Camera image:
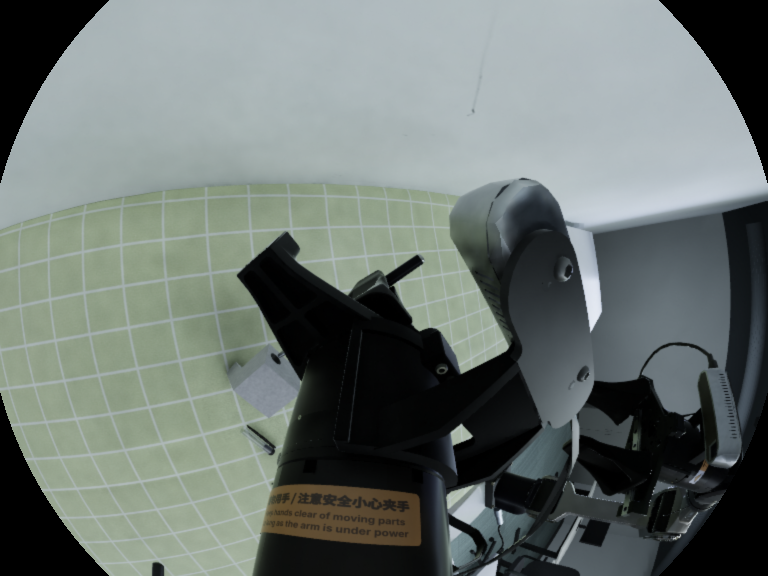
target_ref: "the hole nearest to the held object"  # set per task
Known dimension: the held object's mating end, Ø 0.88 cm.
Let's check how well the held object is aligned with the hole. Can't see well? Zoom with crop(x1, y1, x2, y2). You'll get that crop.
crop(230, 300, 330, 400)
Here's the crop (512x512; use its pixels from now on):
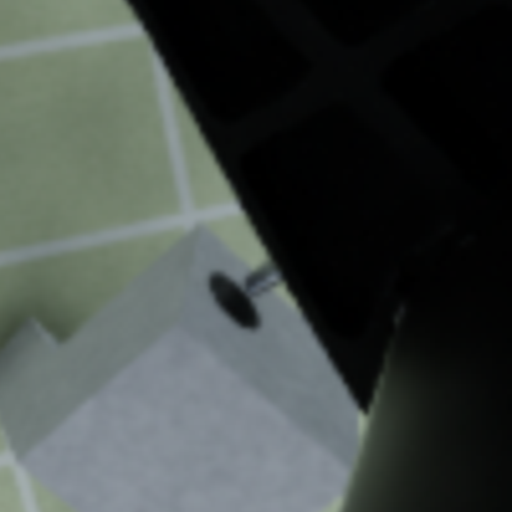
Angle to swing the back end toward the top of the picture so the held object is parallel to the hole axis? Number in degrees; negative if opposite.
5
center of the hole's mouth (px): (234, 301)
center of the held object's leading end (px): (249, 288)
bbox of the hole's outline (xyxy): [210, 274, 257, 328]
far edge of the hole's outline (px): (244, 293)
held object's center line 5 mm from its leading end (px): (272, 272)
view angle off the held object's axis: 60°
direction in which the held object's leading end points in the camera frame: [-0.82, 0.56, 0.07]
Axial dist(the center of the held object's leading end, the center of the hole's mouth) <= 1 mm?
no
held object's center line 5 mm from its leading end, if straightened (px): (271, 269)
